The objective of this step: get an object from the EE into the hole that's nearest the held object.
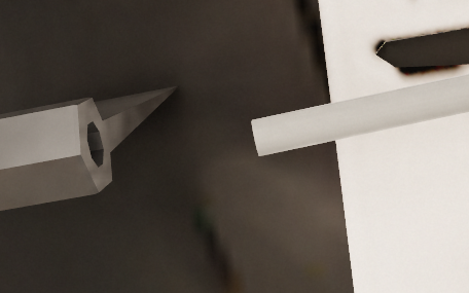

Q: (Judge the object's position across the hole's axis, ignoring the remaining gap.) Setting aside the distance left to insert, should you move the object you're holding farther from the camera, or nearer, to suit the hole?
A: Farther
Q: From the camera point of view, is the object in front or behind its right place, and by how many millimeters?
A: In front, 9 mm
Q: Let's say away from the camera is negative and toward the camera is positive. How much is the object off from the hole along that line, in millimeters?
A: +9 mm
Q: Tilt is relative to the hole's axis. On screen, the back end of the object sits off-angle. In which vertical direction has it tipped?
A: Up
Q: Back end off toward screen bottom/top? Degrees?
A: Toward screen top, 2°
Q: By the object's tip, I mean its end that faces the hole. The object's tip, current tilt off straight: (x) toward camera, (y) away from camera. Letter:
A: x
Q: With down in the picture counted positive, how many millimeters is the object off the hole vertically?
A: 3 mm
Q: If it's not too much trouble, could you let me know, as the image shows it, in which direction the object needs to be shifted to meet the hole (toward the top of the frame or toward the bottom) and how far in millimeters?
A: Toward the top of the frame, 3 mm
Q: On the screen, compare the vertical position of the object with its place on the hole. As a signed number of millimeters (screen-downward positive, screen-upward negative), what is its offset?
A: +3 mm
